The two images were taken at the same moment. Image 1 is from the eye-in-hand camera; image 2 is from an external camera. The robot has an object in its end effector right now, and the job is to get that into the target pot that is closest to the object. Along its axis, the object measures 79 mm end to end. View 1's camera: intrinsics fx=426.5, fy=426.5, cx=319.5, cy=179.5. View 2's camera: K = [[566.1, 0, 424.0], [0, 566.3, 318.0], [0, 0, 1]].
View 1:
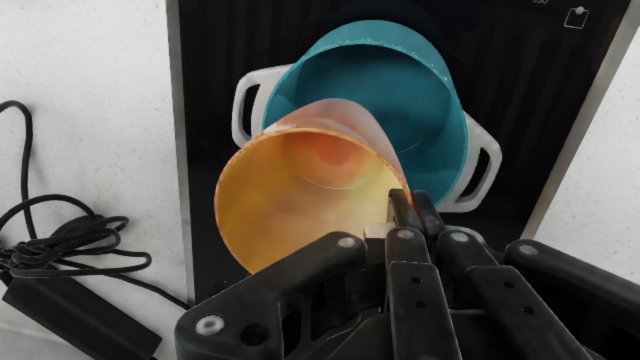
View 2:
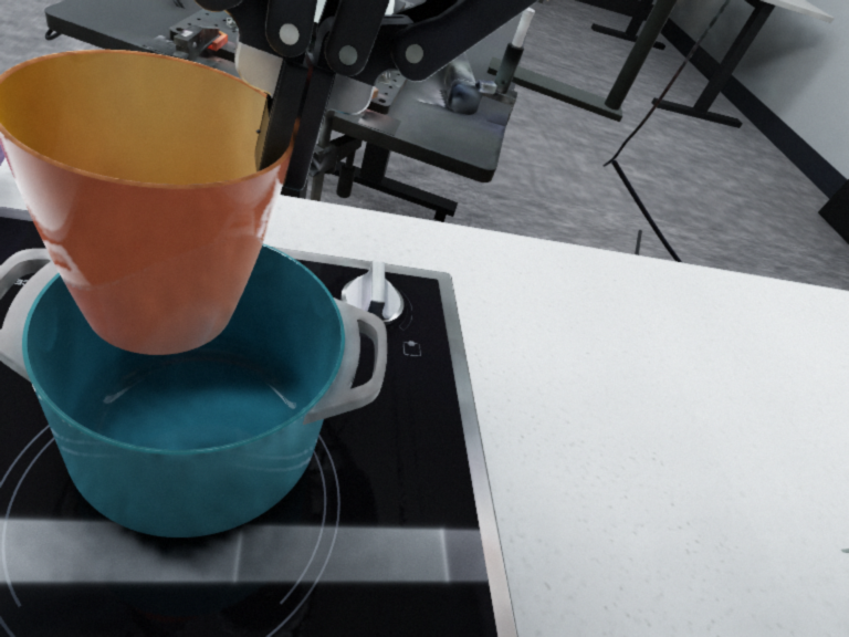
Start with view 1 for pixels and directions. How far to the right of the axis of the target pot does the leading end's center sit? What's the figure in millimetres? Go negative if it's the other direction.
-13.5

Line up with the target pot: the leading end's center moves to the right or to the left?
Right

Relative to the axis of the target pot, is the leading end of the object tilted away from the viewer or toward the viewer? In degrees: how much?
Away, 2°

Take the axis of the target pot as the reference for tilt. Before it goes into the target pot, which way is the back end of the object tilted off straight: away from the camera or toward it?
The back end is tilted 2° toward the camera.

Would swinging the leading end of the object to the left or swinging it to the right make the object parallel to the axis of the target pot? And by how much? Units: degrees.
Right, 1°
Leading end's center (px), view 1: [336, 141]
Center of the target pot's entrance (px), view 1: [360, 146]
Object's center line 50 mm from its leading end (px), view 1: [322, 186]
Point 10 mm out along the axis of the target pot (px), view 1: [358, 154]
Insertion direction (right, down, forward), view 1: [0.18, -0.50, 0.84]
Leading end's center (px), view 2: [162, 307]
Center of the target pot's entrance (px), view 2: [198, 323]
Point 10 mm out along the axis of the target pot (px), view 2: [198, 305]
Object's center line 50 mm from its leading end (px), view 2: [158, 195]
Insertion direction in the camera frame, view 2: [-0.26, 0.68, 0.68]
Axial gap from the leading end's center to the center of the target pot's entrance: 4.3 mm
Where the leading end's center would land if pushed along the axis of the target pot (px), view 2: [162, 314]
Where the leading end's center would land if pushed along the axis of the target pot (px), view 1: [337, 138]
